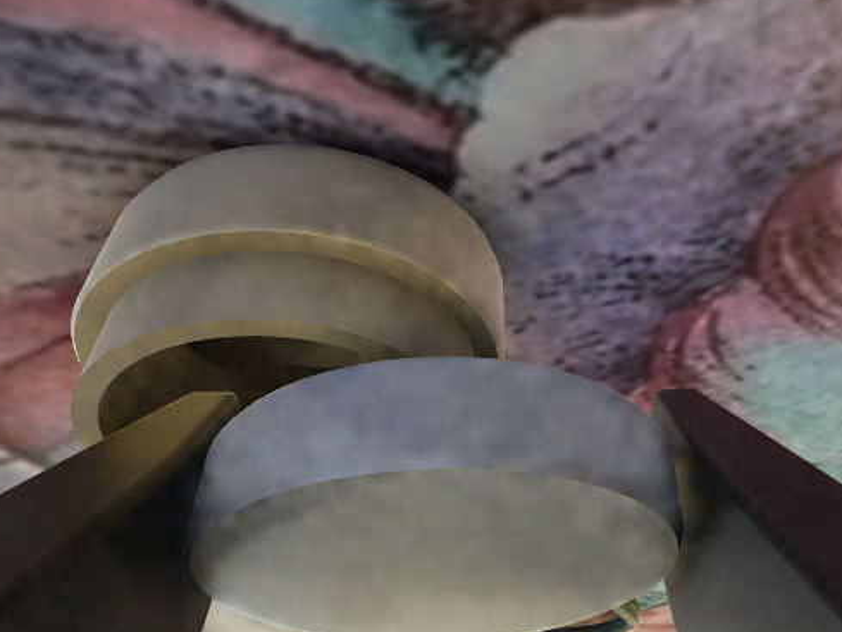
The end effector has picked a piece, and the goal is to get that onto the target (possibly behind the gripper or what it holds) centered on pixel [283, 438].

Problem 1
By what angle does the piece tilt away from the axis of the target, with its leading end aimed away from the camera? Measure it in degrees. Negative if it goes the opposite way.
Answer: -3
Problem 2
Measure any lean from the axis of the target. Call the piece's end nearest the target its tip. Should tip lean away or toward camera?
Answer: away
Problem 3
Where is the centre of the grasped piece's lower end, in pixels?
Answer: (448, 476)
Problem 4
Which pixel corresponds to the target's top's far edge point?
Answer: (284, 524)
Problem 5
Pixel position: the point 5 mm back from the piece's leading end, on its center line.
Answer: (446, 534)
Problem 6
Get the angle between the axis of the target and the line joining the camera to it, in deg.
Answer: 61
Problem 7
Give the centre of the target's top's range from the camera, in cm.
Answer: 7.6 cm
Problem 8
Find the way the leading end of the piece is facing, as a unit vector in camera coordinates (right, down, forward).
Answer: [-0.07, -0.72, 0.69]
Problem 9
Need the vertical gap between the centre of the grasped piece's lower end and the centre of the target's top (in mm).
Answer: 3.6
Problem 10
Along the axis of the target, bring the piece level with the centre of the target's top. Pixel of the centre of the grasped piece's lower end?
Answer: (450, 438)
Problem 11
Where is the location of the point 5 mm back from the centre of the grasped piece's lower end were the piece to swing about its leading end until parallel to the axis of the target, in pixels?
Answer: (446, 532)
